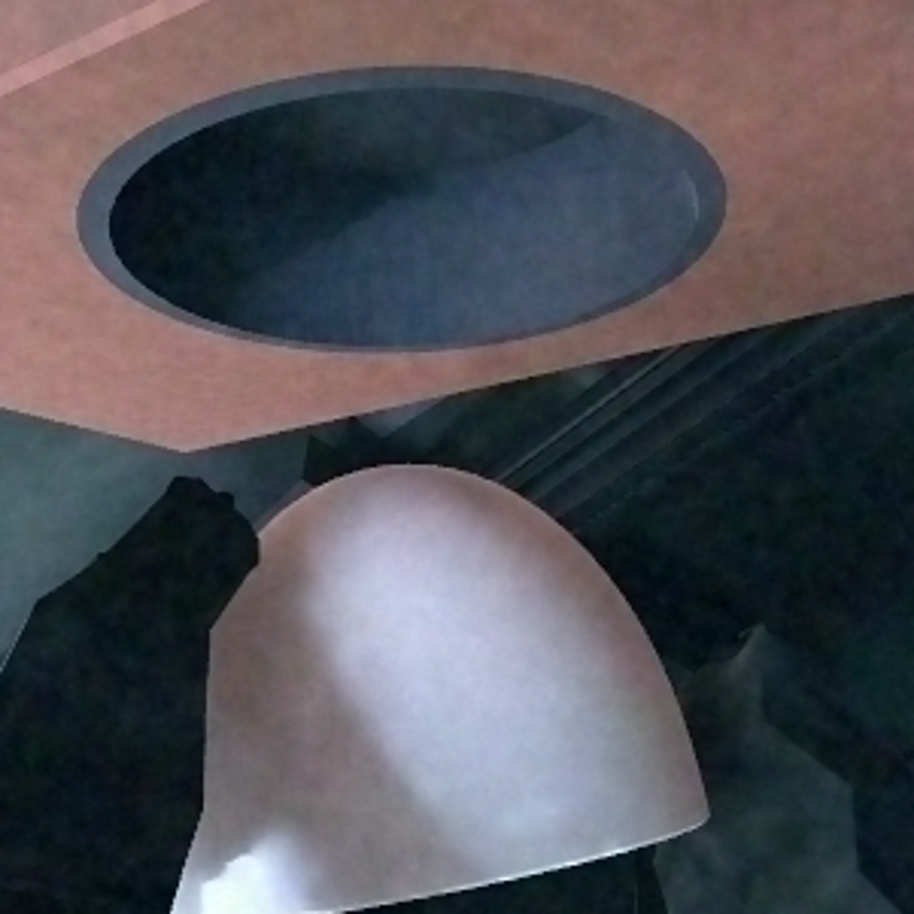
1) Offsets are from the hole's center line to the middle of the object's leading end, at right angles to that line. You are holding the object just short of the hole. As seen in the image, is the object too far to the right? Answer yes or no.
No
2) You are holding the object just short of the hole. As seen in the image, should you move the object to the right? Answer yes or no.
Yes
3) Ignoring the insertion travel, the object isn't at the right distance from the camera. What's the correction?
Bring it closer to the camera.
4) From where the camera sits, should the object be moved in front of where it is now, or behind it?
in front
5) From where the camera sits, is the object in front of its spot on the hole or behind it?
behind
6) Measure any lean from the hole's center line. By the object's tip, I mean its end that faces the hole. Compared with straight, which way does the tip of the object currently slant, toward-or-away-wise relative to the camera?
Away from the camera
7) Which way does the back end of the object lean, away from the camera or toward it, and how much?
Toward the camera, 4 degrees.
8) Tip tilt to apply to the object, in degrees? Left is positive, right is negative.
-6°
